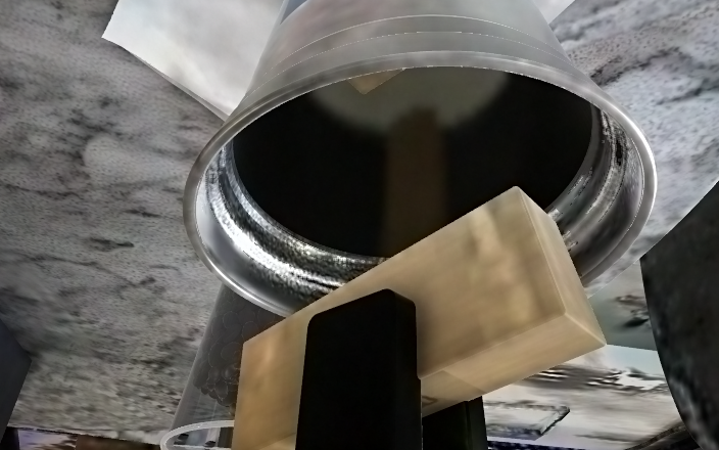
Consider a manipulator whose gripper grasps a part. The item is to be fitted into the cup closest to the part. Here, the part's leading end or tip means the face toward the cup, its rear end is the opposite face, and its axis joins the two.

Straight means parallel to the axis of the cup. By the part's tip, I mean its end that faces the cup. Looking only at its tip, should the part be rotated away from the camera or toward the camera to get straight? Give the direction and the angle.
Toward the camera, 4°
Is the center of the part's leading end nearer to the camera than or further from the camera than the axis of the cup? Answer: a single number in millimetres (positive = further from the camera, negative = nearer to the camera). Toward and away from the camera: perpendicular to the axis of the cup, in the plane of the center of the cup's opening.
+5.2
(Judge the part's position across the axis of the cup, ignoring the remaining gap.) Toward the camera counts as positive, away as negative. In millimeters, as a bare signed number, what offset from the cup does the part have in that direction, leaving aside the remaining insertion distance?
-5.2
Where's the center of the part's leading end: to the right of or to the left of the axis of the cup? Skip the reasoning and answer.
Left
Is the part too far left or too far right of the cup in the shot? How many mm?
Left, 6.5 mm
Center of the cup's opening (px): (412, 237)
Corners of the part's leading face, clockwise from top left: (242, 342), (516, 183), (556, 221), (289, 361)
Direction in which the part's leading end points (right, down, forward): [-0.06, -0.67, 0.74]
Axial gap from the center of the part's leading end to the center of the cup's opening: 9.0 mm
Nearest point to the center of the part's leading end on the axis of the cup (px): (414, 274)
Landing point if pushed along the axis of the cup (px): (383, 251)
